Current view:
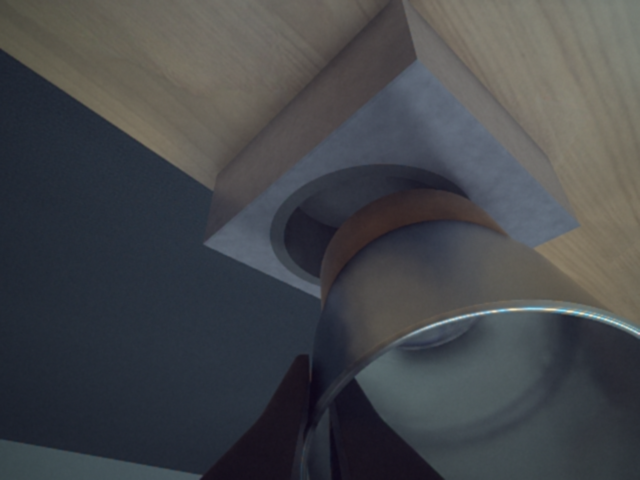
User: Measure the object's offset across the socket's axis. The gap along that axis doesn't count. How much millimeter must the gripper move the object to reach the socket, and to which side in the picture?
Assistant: 14.2 mm to the left
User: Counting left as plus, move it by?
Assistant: 14.2 mm
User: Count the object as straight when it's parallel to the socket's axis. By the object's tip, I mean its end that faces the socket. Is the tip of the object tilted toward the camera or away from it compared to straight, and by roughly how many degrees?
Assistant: Away from the camera, 28°
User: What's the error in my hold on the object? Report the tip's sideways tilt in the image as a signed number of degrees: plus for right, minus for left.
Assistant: -5°
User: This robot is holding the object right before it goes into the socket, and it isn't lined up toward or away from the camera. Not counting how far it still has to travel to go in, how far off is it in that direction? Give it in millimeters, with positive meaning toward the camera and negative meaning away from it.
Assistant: +3.7 mm
